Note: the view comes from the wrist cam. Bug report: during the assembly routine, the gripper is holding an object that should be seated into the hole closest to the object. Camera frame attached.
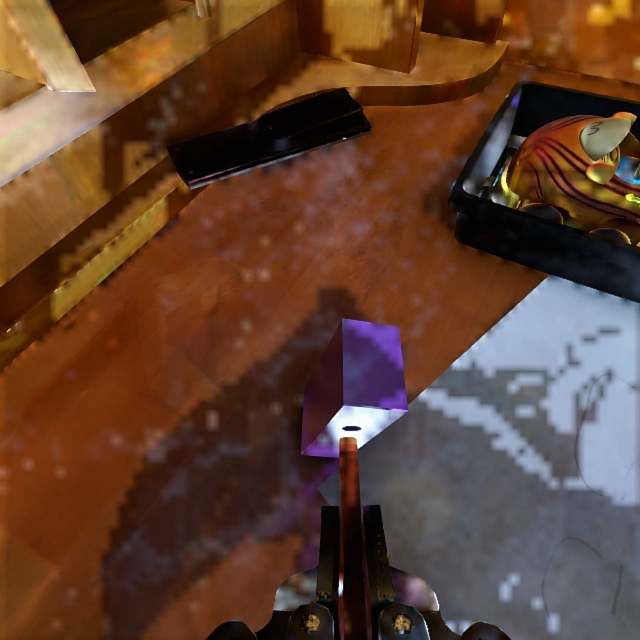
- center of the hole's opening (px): (351, 428)
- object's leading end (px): (348, 438)
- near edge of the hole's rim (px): (351, 425)
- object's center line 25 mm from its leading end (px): (350, 502)
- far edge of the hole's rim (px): (351, 431)
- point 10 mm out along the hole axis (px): (352, 452)
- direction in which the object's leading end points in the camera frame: [0.00, -0.85, 0.53]
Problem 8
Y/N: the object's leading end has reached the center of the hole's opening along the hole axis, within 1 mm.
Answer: no
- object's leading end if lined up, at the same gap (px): (351, 439)
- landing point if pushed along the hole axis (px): (347, 428)
